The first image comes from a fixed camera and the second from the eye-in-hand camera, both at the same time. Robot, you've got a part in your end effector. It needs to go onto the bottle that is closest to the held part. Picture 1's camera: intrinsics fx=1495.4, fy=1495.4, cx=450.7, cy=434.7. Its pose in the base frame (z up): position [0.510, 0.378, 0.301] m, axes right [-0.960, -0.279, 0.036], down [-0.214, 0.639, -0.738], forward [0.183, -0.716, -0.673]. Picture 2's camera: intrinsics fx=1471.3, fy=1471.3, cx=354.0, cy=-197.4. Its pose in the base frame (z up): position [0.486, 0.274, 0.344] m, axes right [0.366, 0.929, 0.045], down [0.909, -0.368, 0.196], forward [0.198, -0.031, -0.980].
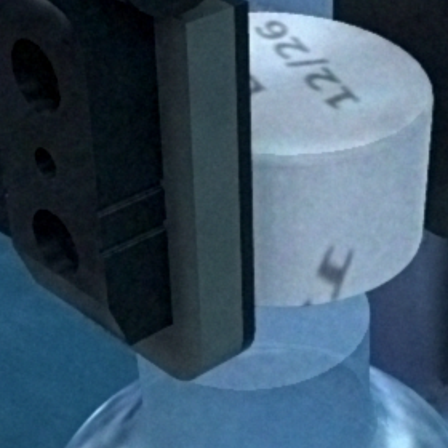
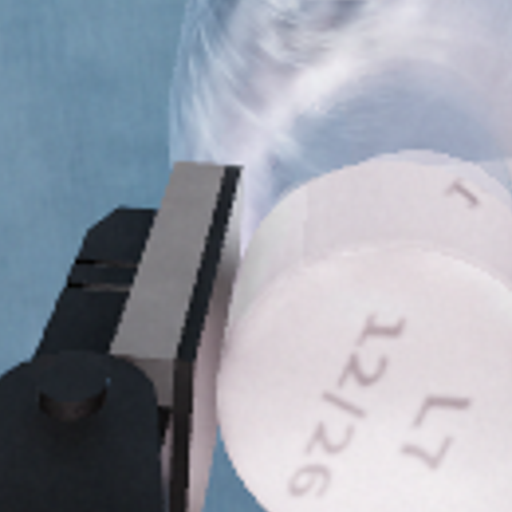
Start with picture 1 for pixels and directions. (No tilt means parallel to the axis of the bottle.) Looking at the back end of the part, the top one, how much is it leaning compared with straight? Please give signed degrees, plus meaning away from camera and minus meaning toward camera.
+3°

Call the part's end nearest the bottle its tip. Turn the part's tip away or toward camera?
away

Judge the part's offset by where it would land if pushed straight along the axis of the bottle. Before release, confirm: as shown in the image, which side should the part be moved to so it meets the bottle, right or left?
Left

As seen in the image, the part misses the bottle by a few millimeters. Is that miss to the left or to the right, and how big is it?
To the right, 2.6 mm

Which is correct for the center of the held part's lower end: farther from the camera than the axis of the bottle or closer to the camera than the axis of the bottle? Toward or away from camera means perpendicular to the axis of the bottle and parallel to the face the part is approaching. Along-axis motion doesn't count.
farther

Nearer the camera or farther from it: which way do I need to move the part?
Nearer the camera.
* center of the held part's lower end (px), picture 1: [271, 223]
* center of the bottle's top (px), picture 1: [252, 313]
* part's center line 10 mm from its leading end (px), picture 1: [272, 139]
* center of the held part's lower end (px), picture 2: [391, 310]
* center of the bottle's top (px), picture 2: [411, 262]
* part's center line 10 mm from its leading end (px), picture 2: [391, 366]
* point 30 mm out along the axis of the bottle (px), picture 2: [440, 434]
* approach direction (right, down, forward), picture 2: [-0.04, -0.20, 0.98]
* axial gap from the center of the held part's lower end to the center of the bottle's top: 10.7 mm
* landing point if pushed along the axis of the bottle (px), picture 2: [384, 256]
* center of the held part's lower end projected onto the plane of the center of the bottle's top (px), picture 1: [276, 303]
